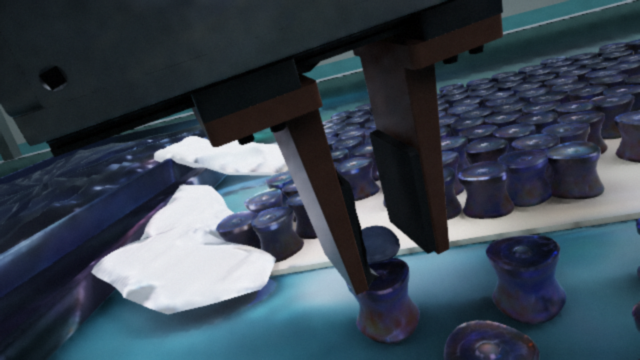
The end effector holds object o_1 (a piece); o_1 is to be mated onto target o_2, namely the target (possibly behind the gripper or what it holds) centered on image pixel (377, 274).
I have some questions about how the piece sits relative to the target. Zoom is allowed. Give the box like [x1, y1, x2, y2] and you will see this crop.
[320, 200, 430, 310]
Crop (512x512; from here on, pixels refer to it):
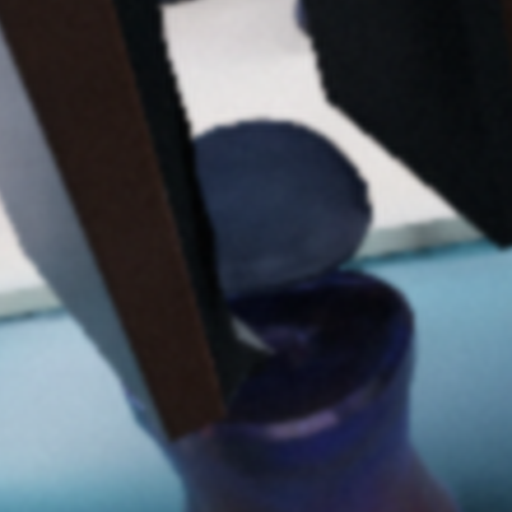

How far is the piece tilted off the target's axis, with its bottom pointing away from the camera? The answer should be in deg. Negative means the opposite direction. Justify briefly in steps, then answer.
If it were straight, the piece would be seen about 63° from end-on
It's seen about 51° from end-on
Its rear end leans 63 - 51 = 12° closer to the camera, so its bottom points farther from the camera
Final answer: 12

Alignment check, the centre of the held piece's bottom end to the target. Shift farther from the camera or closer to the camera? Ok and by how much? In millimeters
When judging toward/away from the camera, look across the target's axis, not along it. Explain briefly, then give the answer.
Bottom at (243,214), target at (267,344)
Gap along the axis ≈ 9.8 mm
Pushed straight on, it lands at (270,324)
Its miss has a component of 18.4 px farther from the camera
Scale that way ≈ 6.68 px/mm
Offset = 18.4 / 6.68 = 2.8 mm
Final answer: 2.8 mm closer

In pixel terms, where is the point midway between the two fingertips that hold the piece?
(295,229)

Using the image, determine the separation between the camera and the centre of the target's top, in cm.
17.0 cm

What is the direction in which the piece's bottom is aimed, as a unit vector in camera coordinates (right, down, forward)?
[0.22, 0.84, 0.50]

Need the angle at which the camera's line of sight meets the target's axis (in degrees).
60

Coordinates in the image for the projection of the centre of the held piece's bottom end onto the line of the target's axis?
(239,232)
